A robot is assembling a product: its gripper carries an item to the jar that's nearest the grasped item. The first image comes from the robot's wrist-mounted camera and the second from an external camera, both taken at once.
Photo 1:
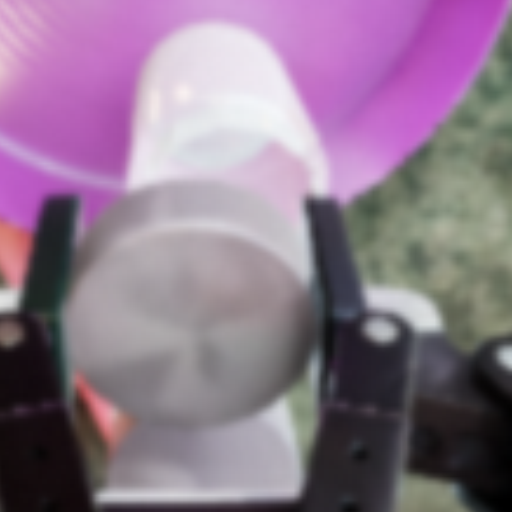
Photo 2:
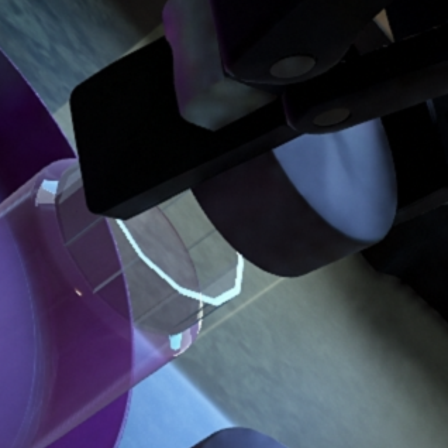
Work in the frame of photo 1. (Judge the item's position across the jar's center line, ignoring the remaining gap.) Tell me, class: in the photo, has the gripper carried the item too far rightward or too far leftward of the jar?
It has carried it too far leftward.

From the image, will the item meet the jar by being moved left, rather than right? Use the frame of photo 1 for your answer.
No

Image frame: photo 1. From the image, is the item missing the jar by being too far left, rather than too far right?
Yes

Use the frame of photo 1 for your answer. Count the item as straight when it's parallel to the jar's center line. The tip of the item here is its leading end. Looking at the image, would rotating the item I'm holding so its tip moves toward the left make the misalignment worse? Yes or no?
No

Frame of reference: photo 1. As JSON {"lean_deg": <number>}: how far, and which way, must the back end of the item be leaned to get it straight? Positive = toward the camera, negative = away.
{"lean_deg": 11}

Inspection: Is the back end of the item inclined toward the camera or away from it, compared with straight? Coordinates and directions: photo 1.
The back end is inclined 11° away from the camera.

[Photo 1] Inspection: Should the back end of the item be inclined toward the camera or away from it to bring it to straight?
The back end should be inclined 11° toward the camera.

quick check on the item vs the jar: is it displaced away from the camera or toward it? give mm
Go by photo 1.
away from the camera, 3.7 mm
